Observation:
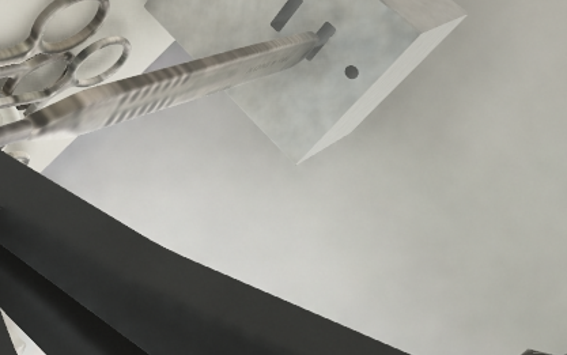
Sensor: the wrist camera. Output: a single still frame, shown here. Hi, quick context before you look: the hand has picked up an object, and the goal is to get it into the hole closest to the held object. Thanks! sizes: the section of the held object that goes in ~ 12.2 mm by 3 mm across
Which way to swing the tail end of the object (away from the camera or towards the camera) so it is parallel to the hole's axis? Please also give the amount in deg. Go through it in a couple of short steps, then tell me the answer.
Leading end at (308, 47)
50 mm back along its center line: (219, 72)
If it were straight, that would be at (206, 82)
The difference has a component of 15.3 px towards the camera
At about 3.57 px/mm, that's 15.3 / 3.57 = 4.3 mm
Its tail end leans asin(4.3 / 50) = 5° that way, so its leading end points away from the camera
Answer: away, 5 degrees
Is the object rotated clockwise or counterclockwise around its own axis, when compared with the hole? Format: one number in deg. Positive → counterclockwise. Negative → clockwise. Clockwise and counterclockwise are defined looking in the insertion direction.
0
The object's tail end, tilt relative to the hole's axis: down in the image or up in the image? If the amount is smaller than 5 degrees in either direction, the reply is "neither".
neither
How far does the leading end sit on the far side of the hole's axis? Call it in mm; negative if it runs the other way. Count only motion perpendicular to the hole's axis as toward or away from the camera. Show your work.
Leading end at (308, 47), hole at (318, 41)
Gap along the axis ≈ 7.5 mm
Pushed straight in, it lands at (320, 43)
Its miss has a component of 1.8 px towards the camera
Scale that way ≈ 3.22 px/mm
Offset = 1.8 / 3.22 = 0.6 mm
Answer: -0.6
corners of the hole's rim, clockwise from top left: (326, 20), (337, 29), (309, 62), (299, 53)
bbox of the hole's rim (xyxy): [299, 20, 337, 62]
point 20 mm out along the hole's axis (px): (283, 53)
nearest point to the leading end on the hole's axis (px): (305, 45)
